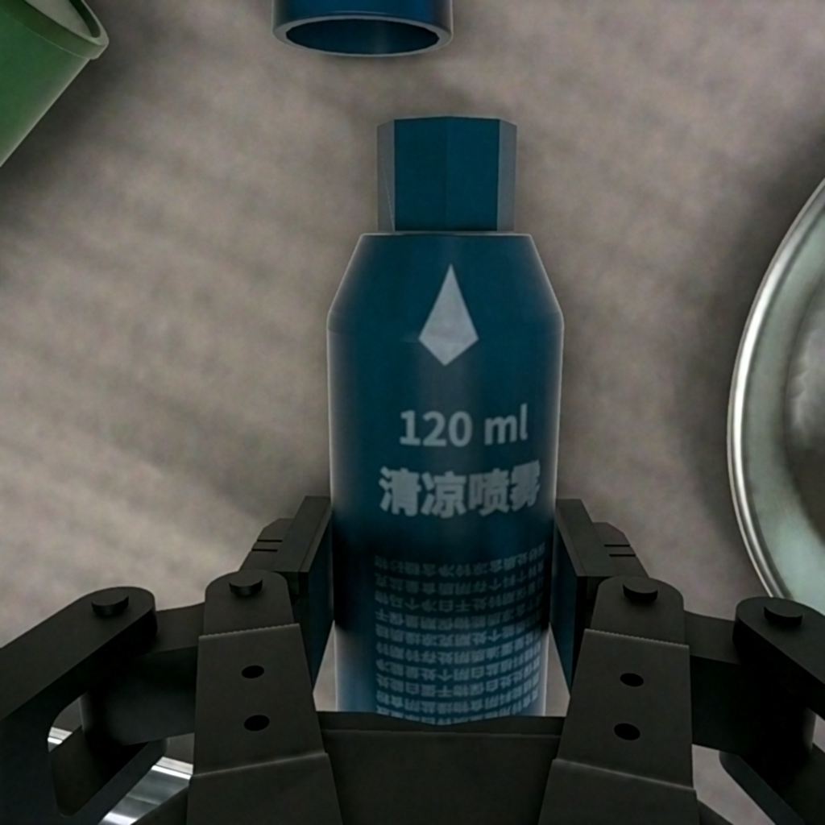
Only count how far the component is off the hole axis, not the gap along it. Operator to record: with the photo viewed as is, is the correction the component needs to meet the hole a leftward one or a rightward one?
Leftward
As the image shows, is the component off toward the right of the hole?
Yes
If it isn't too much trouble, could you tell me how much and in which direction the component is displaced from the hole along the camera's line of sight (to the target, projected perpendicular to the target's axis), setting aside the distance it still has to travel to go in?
1.4 mm away from the camera
